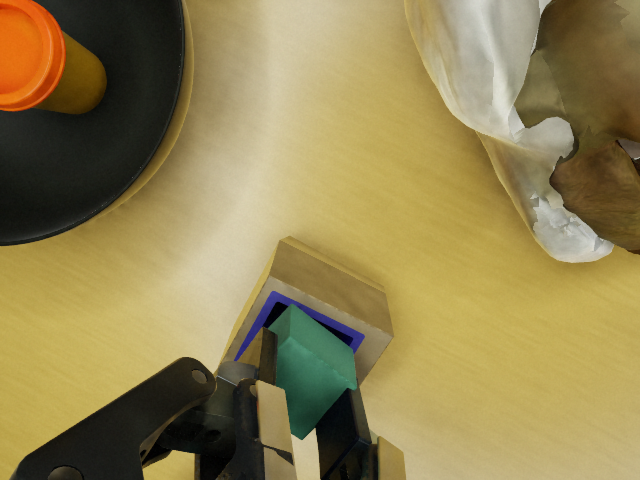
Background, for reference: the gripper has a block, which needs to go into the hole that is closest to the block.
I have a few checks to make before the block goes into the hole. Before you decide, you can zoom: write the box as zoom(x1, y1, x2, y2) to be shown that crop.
zoom(180, 260, 380, 460)
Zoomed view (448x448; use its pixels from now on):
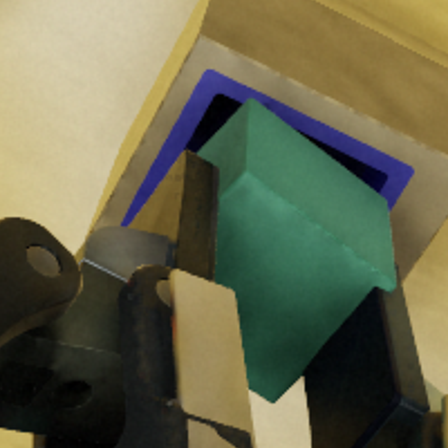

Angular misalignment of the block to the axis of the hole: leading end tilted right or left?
Left

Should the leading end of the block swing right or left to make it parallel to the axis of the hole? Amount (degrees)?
4.5° right

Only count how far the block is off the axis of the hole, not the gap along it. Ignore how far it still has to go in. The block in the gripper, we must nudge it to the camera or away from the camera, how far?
Away from the camera, 2 mm.

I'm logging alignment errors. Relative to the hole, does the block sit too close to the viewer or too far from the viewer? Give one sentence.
It sits too close to the viewer.

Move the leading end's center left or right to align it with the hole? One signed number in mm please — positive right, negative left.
0

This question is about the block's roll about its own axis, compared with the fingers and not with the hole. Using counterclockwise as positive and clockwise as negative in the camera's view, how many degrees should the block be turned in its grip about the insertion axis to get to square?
+7.6°

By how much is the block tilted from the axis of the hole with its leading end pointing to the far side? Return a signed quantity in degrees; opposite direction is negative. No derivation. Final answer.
0.8

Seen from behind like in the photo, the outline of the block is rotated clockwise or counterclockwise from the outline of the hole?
clockwise

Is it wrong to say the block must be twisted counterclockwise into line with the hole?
No
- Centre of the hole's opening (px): [263, 205]
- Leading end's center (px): [264, 206]
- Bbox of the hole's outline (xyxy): [136, 91, 394, 310]
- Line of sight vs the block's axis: 33.9°
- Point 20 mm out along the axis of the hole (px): [254, 271]
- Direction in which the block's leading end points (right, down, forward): [-0.05, -0.35, 0.93]
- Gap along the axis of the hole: 3 mm
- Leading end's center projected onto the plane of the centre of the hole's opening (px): [265, 198]
